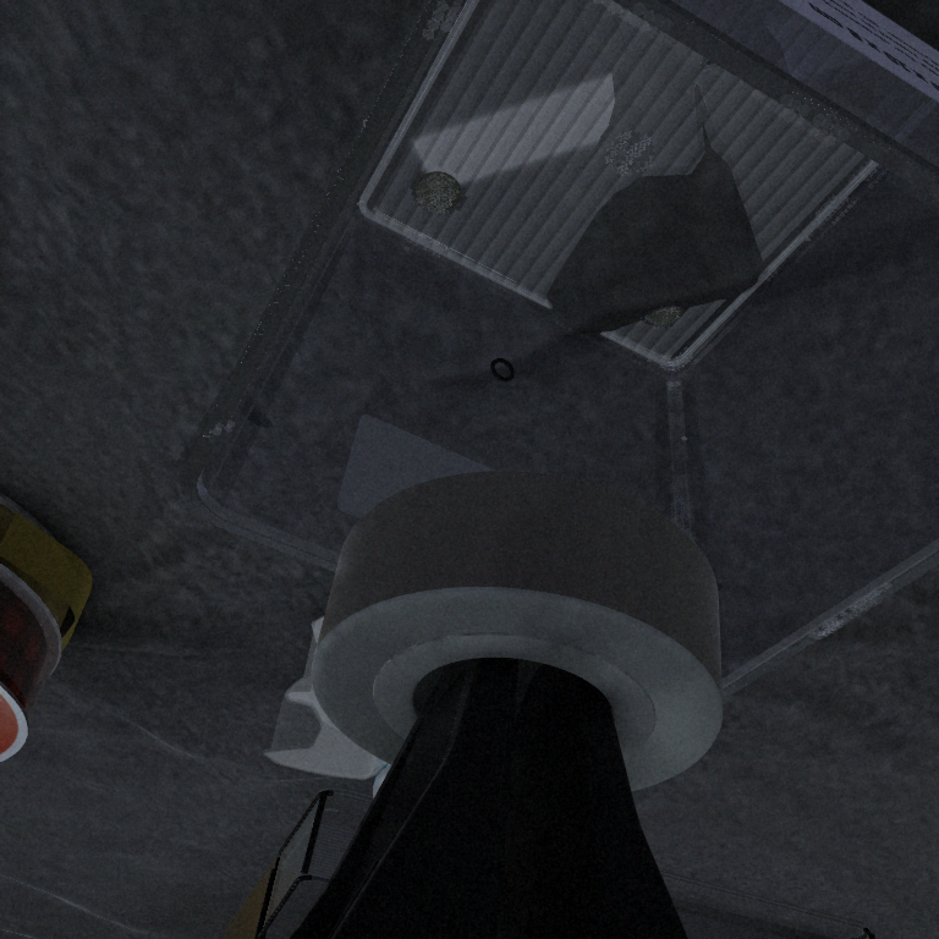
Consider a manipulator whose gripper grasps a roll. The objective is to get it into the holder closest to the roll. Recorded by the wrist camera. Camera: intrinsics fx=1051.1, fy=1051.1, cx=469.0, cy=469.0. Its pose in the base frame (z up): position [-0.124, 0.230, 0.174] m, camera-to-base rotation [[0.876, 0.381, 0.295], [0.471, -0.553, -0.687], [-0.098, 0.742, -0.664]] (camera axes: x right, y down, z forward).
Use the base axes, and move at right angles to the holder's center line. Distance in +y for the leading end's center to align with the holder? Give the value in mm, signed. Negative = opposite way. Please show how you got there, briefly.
Move right ≈ 13.7 mm, along [0.86, 0.52, 0.00]
Move away from the camera ≈ -20.9 mm, along [0.52, -0.86, 0.00]
y: 13.7 × 0.52 + -20.9 × -0.86 = 25.1 mm
So: 25.1
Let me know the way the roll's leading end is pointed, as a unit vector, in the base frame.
[0.02, 0.02, -1.00]
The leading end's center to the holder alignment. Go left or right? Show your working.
Leading end at (524, 594), holder at (631, 447)
Gap along the axis ≈ 9.8 mm
Pushed straight in, it lands at (529, 540)
Its miss has a component of 98.5 px left
Scale that way ≈ 7.17 px/mm
Offset = 98.5 / 7.17 = 13.7 mm
So: right
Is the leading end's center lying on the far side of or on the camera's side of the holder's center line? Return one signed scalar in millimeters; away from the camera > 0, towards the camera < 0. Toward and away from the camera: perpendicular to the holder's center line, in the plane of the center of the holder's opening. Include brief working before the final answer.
Leading end at (524, 594), holder at (631, 447)
Gap along the axis ≈ 9.8 mm
Pushed straight in, it lands at (529, 540)
Its miss has a component of 97.0 px away from the camera
Scale that way ≈ 4.64 px/mm
Offset = 97.0 / 4.64 = 20.9 mm
So: 20.9
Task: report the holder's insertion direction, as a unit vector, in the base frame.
[0.00, 0.00, -1.00]
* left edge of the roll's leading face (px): (341, 581)
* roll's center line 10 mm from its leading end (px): (518, 655)
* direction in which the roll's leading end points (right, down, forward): [0.12, -0.74, 0.66]
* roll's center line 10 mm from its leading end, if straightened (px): (520, 655)
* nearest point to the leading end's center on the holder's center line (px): (632, 504)
